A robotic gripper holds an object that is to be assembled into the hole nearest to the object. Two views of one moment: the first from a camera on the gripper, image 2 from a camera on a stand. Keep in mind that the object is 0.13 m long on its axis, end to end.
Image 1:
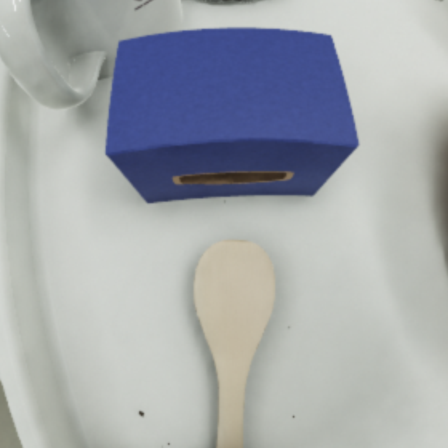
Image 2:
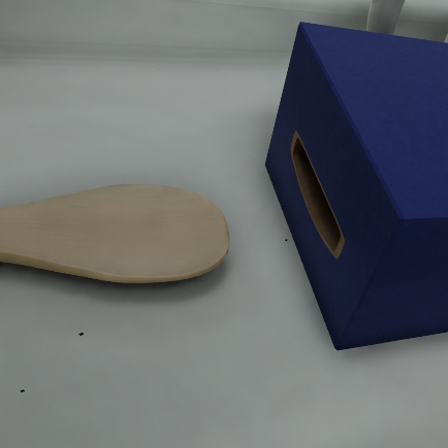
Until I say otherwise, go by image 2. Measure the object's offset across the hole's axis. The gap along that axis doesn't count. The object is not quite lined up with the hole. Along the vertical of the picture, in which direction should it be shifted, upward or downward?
Upward
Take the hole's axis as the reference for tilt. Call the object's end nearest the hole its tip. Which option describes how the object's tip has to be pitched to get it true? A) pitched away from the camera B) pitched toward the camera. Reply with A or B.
A
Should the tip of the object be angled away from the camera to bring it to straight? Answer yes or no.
yes
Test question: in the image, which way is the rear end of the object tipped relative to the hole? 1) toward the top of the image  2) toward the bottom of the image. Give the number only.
1
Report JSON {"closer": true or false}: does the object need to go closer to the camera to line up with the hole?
{"closer": true}
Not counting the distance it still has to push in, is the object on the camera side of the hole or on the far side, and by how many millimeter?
On the far side, 8 mm.
